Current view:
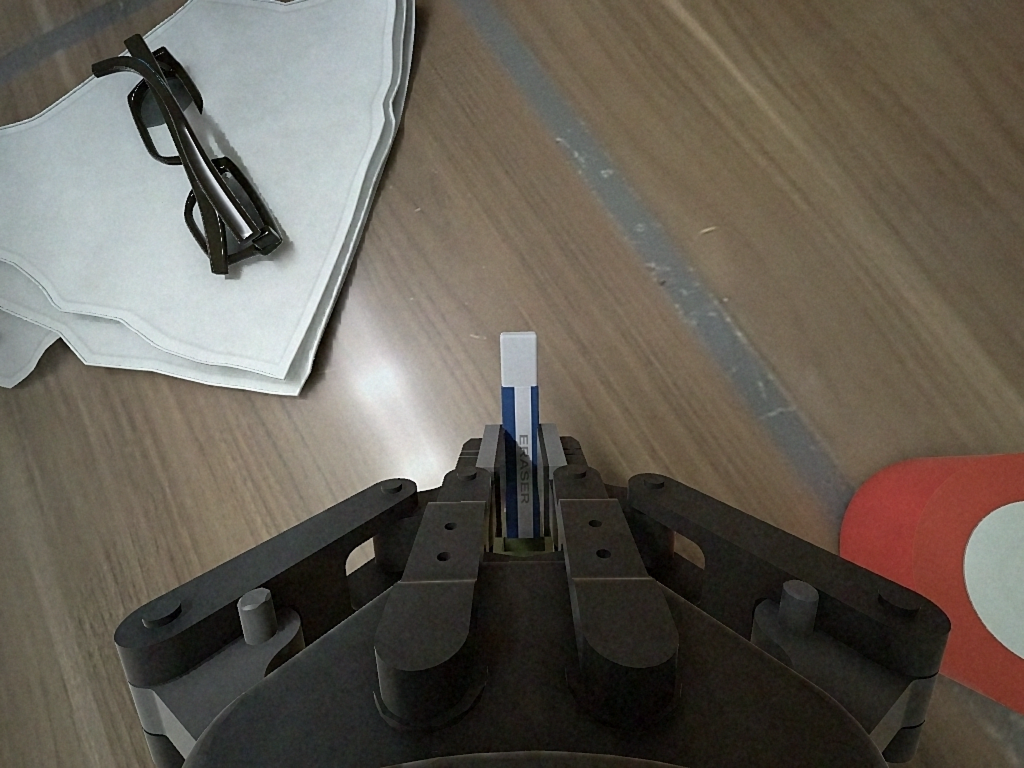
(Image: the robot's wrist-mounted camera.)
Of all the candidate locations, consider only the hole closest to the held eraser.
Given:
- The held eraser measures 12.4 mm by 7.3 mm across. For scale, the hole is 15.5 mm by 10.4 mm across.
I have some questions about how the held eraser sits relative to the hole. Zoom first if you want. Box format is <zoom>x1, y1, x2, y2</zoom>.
<zoom>430, 410, 610, 590</zoom>
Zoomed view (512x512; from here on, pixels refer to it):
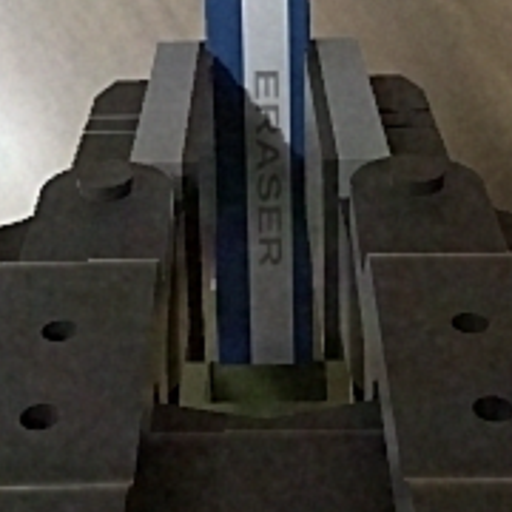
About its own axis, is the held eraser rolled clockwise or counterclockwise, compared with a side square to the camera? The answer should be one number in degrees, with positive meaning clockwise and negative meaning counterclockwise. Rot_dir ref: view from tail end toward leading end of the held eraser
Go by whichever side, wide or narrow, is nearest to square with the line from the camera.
-1
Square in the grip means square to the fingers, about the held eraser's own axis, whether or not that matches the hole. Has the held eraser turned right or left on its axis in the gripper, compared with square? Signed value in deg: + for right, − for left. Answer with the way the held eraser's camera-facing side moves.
1
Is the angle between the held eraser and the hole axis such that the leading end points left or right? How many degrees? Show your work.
Leading end at [265, 349]
30 mm back along its center line: [260, 140]
If it were straight, that would be at [255, 129]
The difference has a component of 4.1 px right
At about 7.94 px/mm, that's 4.1 / 7.94 = 0.5 mm
Its tail end leans asin(0.5 / 30) = 1° that way, so its leading end points left
Answer: Left, 1°
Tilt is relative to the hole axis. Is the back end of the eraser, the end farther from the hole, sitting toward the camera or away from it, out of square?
Toward the camera
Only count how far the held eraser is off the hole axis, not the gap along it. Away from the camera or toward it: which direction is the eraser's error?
Away from the camera.
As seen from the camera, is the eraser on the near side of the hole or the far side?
far
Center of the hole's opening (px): [266, 380]
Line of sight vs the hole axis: 61°
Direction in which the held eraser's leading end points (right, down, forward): [0.03, 0.96, 0.27]
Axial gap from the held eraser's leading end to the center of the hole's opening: 1.8 mm
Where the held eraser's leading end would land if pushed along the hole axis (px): [265, 362]
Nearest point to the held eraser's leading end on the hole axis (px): [265, 368]
